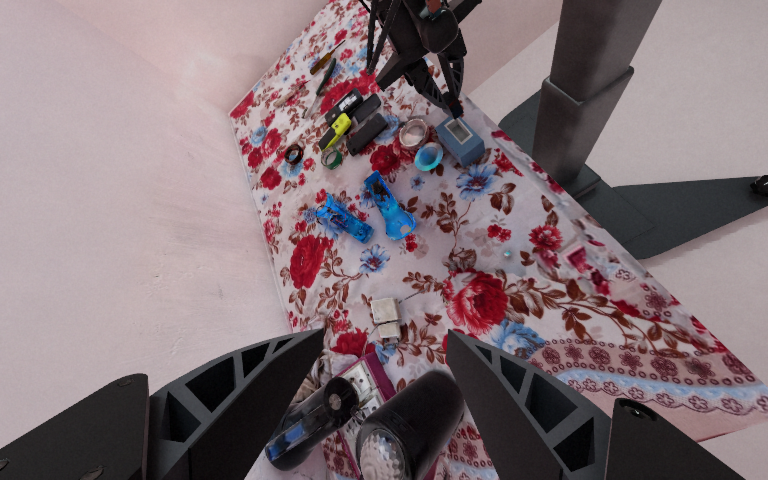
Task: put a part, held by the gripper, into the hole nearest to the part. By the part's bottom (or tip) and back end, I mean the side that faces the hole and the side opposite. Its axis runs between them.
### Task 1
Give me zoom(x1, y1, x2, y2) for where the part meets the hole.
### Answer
zoom(400, 90, 500, 190)
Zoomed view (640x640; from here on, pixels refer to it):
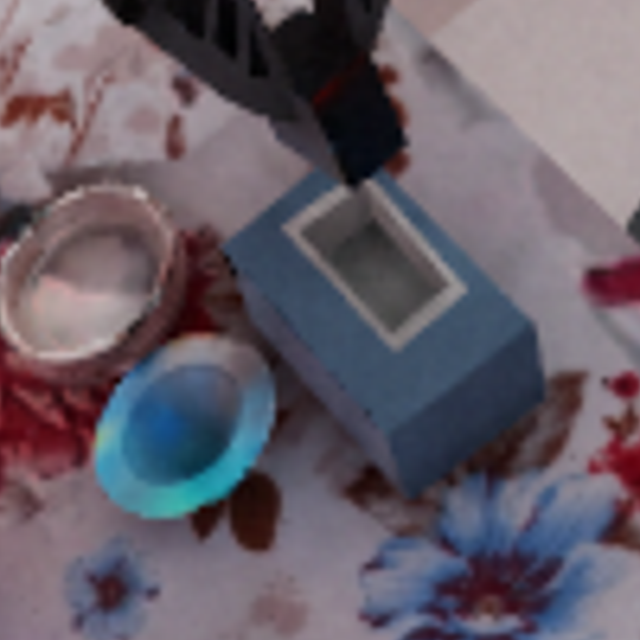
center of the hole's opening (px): (376, 255)
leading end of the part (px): (345, 141)
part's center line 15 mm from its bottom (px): (321, 90)
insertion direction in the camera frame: [0.45, 0.21, 0.87]
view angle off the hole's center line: 37°
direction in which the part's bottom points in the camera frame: [0.57, 0.49, 0.66]
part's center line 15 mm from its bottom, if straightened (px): (332, 100)
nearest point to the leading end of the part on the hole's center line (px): (346, 158)
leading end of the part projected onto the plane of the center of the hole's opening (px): (374, 240)
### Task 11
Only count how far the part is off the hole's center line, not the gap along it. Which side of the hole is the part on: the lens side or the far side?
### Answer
the far side
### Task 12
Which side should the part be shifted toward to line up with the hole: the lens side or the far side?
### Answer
the lens side
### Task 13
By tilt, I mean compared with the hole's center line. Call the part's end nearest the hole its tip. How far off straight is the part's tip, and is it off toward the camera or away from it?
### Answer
21°, toward the camera
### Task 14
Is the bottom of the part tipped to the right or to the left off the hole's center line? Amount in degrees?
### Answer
7° right
